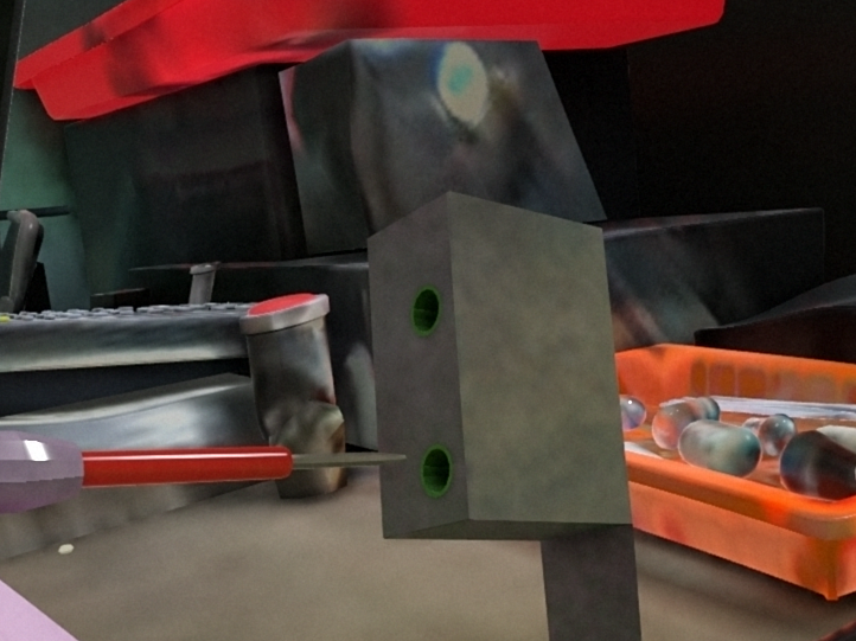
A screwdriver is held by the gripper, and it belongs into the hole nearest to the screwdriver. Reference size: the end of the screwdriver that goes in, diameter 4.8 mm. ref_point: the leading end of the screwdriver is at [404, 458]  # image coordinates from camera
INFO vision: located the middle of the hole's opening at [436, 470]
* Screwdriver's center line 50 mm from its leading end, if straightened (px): [103, 438]
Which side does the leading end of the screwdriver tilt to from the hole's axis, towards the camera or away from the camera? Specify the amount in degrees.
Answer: Away, 1°
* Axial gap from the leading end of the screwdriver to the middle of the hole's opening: 6.1 mm
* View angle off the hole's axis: 53°
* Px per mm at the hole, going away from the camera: 3.7
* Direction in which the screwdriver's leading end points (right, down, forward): [0.78, 0.01, 0.62]
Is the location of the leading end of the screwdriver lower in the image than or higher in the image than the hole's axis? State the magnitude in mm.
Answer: Higher, 1.7 mm
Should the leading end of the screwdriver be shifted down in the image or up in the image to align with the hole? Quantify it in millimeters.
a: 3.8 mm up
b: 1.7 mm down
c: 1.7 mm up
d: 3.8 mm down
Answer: b
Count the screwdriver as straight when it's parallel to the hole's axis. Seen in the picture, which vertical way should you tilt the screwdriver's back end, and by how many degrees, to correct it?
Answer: Up, 5°
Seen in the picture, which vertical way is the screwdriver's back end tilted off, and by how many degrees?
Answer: Down, 5°
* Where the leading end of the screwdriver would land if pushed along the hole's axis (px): [434, 460]
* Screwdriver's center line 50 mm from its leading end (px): [103, 468]
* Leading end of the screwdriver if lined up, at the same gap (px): [405, 469]
